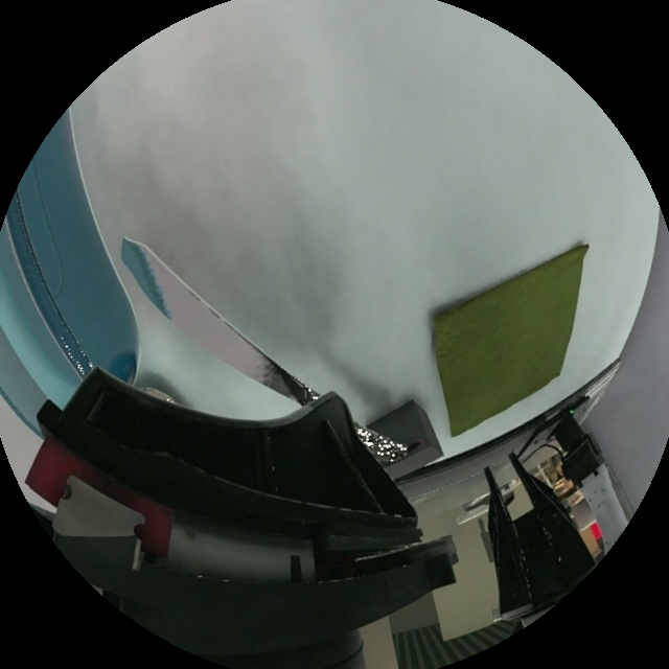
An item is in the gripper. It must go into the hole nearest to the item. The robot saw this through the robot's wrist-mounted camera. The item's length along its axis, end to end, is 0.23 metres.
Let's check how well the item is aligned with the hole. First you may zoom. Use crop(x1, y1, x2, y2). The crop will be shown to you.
crop(340, 390, 450, 500)
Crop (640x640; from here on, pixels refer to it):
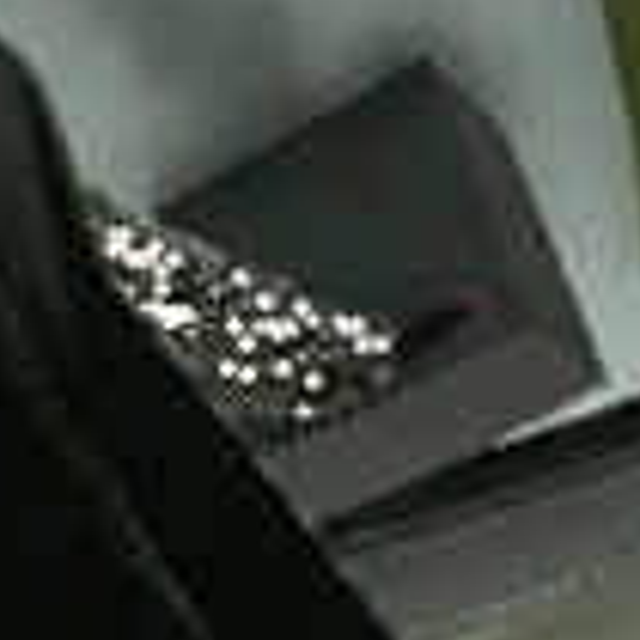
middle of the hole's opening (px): [391, 351]
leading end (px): [361, 395]
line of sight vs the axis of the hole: 31°
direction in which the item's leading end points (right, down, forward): [0.66, 0.61, 0.44]
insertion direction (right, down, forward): [0.64, 0.60, 0.48]
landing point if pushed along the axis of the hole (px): [363, 396]
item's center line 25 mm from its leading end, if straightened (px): [275, 349]
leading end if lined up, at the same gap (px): [389, 350]
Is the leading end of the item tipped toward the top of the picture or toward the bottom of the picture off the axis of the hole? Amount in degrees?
0°
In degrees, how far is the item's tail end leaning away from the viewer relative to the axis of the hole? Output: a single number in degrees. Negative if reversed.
2
